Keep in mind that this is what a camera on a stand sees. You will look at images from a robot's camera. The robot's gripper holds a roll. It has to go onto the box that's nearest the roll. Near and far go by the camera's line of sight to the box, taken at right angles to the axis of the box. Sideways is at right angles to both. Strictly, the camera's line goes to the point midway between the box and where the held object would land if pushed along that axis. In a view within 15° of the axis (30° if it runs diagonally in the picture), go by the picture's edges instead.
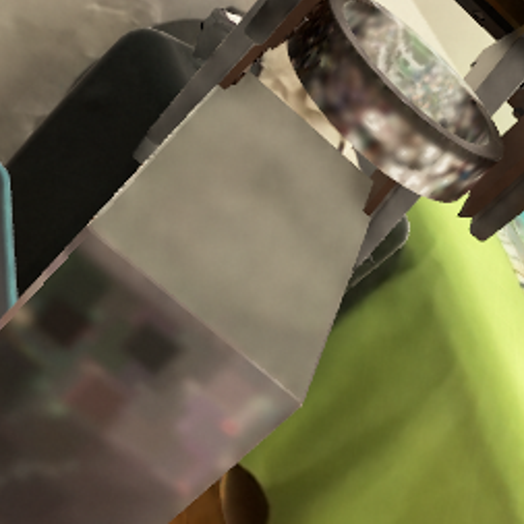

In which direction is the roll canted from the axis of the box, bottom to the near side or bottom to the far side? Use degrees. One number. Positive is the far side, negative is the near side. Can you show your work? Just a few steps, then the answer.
If it were straight, the roll would be seen about 72° from end-on
It's seen about 72° from end-on
Its top leans 72 - 72 = 0°
Answer: 0
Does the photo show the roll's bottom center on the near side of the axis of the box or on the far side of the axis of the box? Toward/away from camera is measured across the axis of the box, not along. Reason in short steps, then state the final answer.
Bottom at (376, 115), box at (268, 201)
Gap along the axis ≈ 31.3 mm
Pushed straight on, it lands at (270, 220)
Its miss has a component of 12.2 px to the near side
Scale that way ≈ 2.19 px/mm
Offset = 12.2 / 2.19 = 5.6 mm
Answer: Near side
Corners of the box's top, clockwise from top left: (240, 58), (383, 188), (308, 408), (86, 221)
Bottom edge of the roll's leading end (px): (461, 197)
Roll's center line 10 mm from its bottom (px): (412, 78)
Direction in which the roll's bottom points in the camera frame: [-0.68, 0.66, 0.31]
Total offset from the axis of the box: 6.3 mm
